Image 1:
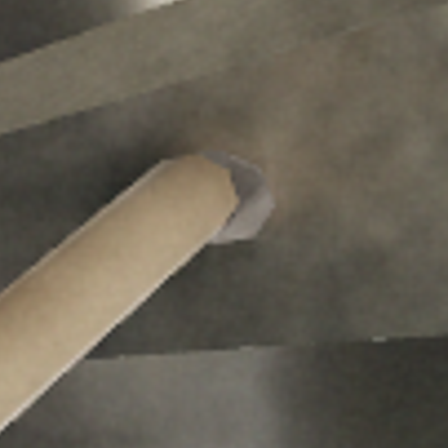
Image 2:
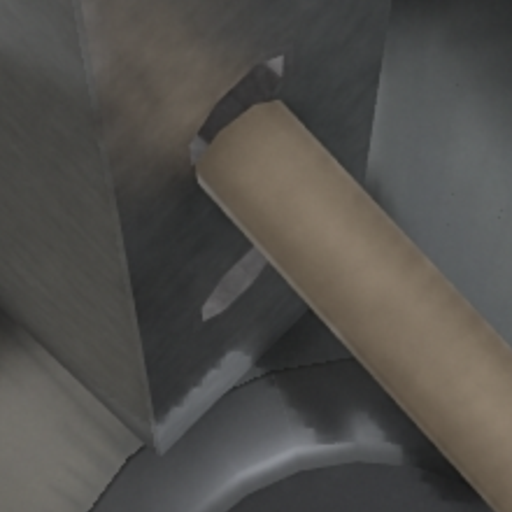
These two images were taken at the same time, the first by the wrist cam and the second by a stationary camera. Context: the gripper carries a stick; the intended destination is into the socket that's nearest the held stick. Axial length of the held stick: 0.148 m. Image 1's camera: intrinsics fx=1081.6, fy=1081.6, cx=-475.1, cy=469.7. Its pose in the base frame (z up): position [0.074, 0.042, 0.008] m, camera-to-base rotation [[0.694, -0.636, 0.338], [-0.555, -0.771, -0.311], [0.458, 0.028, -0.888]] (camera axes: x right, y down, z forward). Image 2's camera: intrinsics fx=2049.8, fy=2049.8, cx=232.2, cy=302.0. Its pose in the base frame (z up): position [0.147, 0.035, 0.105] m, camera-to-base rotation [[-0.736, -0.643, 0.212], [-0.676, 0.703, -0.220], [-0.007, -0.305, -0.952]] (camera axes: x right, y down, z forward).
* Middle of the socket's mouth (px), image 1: [214, 197]
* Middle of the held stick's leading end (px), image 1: [189, 196]
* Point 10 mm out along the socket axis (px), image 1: [173, 241]
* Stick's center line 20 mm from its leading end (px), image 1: [105, 269]
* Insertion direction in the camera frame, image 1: [0.71, -0.62, 0.35]
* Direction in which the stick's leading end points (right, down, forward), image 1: [0.74, -0.53, 0.42]
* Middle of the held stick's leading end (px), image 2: [238, 141]
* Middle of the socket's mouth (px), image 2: [236, 110]
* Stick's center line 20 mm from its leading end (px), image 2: [378, 293]
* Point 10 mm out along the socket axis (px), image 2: [314, 179]
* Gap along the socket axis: 1.8 mm
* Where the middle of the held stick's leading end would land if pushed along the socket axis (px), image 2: [224, 128]
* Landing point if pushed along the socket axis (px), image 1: [197, 188]

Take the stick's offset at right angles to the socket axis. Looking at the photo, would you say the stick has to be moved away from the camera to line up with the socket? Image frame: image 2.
No

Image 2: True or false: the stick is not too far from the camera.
False

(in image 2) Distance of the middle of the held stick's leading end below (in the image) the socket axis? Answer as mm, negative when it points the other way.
+2.0

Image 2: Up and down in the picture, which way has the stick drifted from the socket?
Down

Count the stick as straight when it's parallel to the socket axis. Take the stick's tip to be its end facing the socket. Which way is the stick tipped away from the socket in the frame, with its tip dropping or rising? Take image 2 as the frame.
rising

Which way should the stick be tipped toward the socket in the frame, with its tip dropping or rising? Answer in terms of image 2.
dropping

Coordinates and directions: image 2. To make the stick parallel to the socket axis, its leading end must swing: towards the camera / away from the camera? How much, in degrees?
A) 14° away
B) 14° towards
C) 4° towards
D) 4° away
C

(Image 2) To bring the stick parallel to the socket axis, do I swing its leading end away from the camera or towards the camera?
Towards

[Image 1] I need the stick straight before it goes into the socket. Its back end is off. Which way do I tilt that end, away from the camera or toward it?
Away from the camera.

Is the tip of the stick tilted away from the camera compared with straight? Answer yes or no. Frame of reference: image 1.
yes

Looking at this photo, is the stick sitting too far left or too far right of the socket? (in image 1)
It's sitting too far left.
